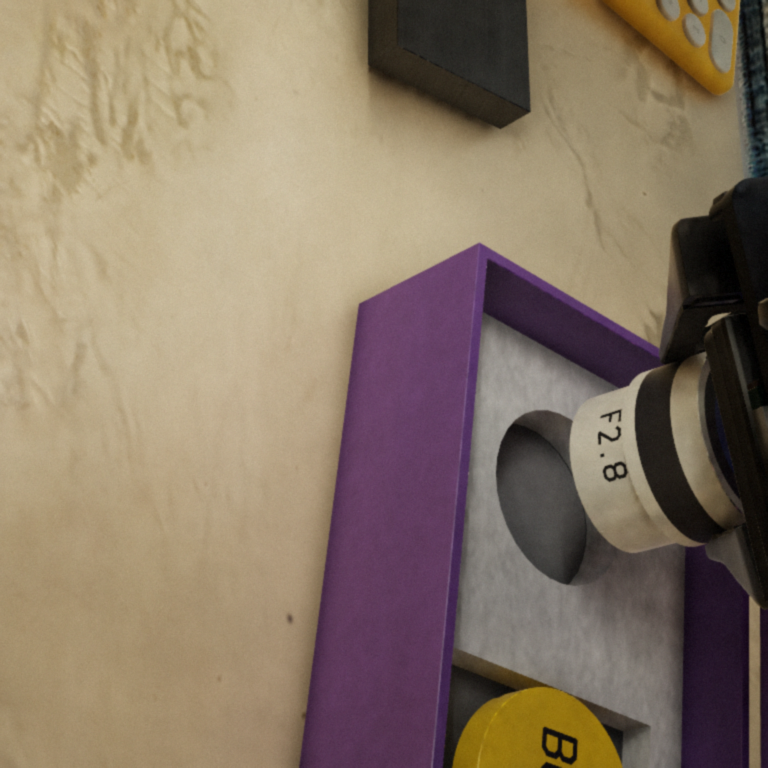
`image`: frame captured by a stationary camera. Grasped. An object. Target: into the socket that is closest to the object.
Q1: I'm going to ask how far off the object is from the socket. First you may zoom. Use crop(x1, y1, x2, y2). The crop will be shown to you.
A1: crop(378, 300, 768, 690)
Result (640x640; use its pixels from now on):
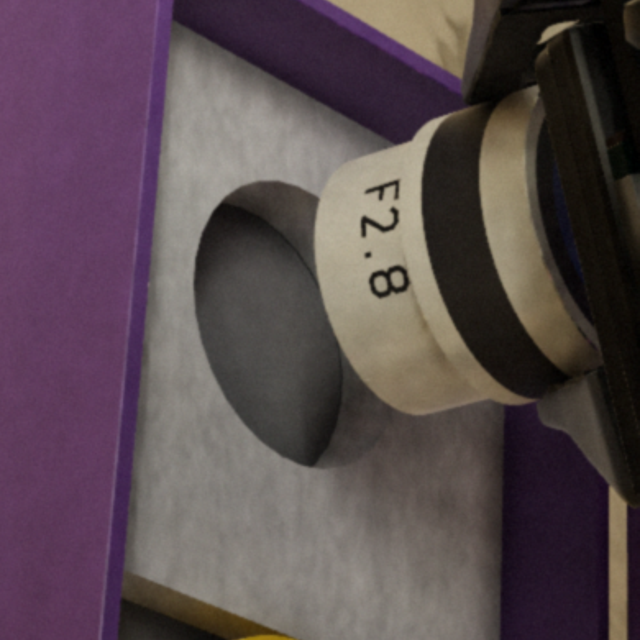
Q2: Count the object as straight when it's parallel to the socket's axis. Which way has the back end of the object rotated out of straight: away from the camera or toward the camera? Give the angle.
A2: Away from the camera, 7°
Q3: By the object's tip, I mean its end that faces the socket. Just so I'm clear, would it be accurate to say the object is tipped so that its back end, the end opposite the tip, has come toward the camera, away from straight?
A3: No
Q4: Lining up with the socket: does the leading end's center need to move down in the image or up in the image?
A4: down
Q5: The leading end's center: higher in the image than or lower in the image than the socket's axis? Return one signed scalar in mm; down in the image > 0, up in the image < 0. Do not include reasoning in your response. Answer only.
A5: -1.0
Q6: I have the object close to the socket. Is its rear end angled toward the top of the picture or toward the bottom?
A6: Bottom
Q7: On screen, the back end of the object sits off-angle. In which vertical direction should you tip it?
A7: Up
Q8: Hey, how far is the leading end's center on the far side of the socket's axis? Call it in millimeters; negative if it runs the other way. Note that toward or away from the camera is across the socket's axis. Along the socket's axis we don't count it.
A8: -4.4
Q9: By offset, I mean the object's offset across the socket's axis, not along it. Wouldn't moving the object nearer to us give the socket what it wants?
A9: No
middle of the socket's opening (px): (299, 322)
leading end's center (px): (391, 286)
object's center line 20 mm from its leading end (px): (482, 259)
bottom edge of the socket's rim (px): (349, 465)
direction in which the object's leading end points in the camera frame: [-0.74, 0.27, 0.61]
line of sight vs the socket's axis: 50 deg
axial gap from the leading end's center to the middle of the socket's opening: 27.4 mm
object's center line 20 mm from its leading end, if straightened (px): (474, 258)
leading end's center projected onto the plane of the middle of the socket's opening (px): (284, 322)
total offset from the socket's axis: 4.5 mm
